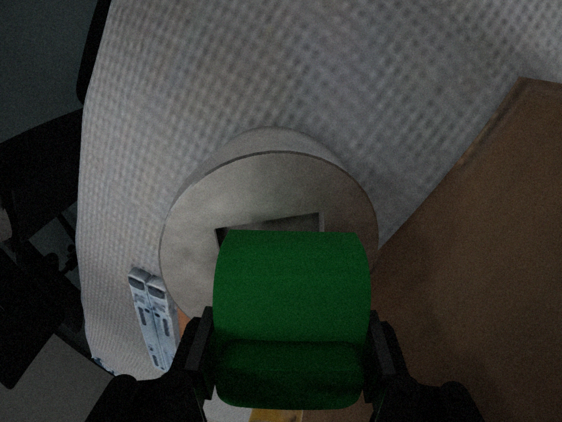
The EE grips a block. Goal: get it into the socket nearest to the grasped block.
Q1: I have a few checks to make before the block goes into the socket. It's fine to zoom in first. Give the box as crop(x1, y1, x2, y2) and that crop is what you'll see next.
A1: crop(100, 160, 360, 420)
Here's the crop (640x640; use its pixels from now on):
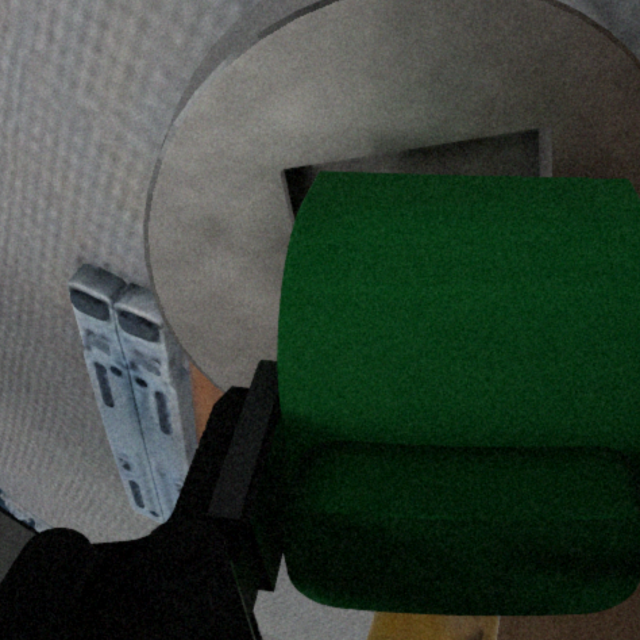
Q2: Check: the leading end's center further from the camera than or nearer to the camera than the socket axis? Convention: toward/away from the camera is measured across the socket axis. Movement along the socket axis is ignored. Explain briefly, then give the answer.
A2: Leading end at [470, 311], socket at [430, 261]
Gap along the axis ≈ 28.0 mm
Pushed straight in, it lands at [444, 240]
Its miss has a component of 15.5 px nearer to the camera
Scale that way ≈ 3.29 px/mm
Offset = 15.5 / 3.29 = 4.7 mm
Answer: nearer
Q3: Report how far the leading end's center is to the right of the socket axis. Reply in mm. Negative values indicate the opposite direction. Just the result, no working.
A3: 4.8
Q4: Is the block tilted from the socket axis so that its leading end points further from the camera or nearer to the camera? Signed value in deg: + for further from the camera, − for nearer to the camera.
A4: 10
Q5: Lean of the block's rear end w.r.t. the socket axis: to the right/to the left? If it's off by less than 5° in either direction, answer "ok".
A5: left
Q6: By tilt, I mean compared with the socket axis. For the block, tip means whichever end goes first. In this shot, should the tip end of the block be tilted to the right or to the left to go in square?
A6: It should be tilted to the left.
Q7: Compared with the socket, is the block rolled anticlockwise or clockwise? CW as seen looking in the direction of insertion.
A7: clockwise
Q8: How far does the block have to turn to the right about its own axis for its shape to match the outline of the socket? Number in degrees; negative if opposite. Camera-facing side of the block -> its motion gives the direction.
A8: -6
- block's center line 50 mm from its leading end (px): [469, 481]
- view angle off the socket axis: 36°
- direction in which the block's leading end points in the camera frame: [0.03, -0.29, 0.96]
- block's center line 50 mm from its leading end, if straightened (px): [539, 499]
